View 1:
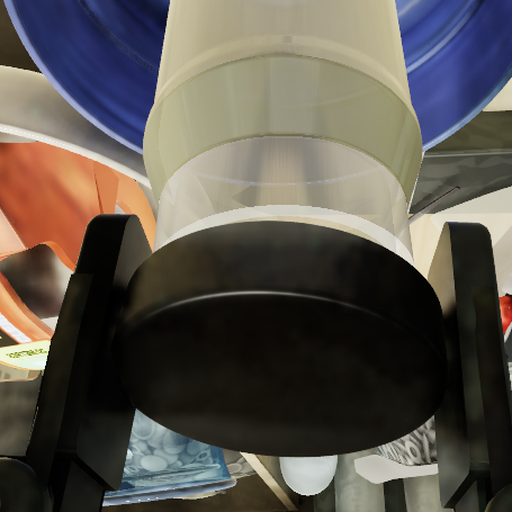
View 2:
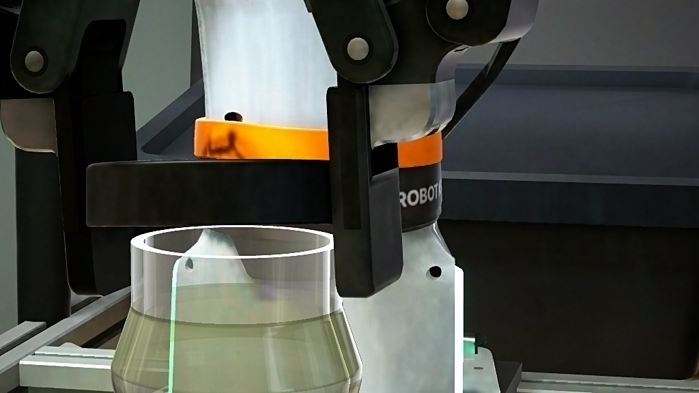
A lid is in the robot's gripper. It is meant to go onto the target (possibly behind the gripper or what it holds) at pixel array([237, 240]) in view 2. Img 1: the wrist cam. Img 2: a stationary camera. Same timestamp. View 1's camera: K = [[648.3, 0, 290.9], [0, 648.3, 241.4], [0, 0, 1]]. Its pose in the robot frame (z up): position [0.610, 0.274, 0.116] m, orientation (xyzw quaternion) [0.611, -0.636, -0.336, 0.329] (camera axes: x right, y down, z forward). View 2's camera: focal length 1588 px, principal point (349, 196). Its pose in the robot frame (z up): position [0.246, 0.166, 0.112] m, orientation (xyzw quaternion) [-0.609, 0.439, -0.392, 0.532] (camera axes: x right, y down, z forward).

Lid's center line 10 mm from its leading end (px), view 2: (221, 171)
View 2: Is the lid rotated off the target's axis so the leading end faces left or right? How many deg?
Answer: Right, 1°
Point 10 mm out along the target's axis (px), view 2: (237, 188)
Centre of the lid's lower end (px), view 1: (282, 326)
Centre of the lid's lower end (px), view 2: (222, 225)
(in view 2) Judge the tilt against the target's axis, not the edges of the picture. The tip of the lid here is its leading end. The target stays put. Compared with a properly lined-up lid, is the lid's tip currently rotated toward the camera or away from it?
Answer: The tip is rotated 8° toward the camera.
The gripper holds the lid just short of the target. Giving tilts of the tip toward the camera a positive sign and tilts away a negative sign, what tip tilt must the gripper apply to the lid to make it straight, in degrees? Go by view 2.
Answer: -8°
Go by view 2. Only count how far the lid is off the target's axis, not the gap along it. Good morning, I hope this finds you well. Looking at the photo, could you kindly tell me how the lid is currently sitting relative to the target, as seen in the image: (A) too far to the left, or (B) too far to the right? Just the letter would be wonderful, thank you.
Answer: A
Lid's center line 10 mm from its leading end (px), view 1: (278, 382)
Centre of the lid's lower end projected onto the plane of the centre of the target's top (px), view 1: (282, 304)
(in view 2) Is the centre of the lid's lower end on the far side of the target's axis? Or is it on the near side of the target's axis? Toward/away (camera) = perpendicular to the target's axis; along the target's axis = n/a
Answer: Near side
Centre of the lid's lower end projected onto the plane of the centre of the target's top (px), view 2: (222, 245)
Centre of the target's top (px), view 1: (283, 283)
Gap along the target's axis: 3.9 mm
